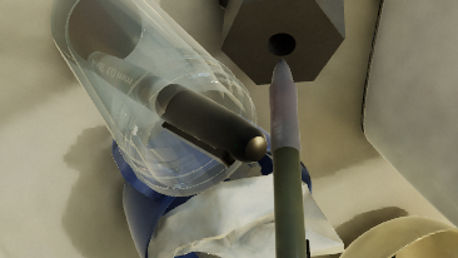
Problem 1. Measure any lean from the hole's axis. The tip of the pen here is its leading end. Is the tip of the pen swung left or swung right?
It's swung left.
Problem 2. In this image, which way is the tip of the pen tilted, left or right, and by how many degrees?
Left, 3 degrees
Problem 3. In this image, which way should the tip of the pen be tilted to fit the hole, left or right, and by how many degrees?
Right, 3 degrees
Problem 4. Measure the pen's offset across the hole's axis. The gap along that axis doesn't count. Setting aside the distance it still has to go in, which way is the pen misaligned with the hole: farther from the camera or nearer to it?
Nearer
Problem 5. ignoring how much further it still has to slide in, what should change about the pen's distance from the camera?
make it farther
